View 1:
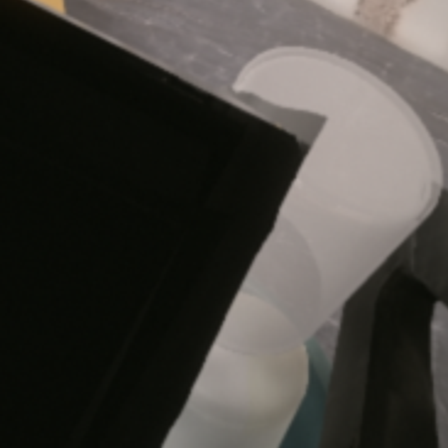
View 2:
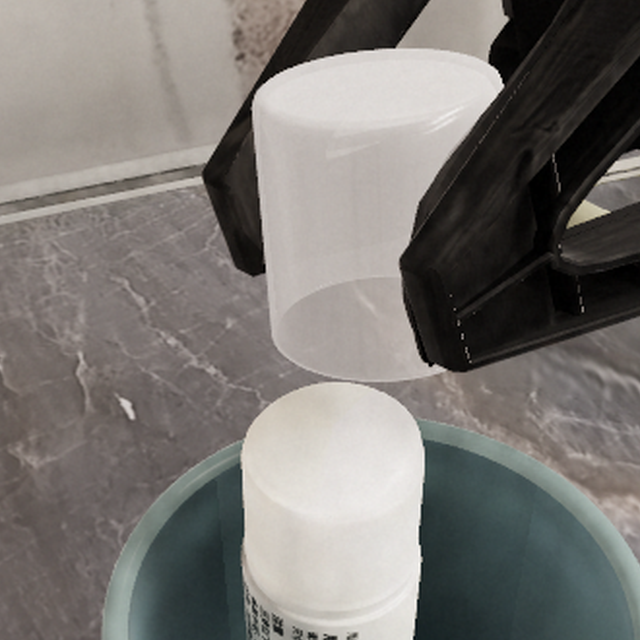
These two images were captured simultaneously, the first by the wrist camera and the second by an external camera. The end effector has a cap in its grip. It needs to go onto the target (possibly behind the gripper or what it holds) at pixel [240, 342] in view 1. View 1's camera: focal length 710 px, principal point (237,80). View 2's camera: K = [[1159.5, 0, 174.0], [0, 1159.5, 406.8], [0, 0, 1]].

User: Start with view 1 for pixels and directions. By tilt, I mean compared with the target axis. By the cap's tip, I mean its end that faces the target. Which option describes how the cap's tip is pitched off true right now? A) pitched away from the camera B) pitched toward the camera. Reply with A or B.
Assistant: A

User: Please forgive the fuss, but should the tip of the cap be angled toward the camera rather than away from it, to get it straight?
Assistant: Yes

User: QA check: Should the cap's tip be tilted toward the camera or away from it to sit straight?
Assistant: The tip should be tilted 4° toward the camera.

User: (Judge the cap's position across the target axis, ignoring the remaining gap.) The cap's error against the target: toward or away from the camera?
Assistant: Toward

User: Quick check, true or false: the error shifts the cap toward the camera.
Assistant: True

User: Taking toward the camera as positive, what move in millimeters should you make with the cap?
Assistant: -3 mm

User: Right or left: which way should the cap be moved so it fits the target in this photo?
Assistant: right

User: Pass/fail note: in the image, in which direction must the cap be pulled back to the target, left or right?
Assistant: Right

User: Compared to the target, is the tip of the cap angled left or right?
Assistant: Left.

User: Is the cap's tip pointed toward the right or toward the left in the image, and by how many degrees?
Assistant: Toward the left, 12°

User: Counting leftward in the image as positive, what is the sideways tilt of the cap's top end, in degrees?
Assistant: -12°
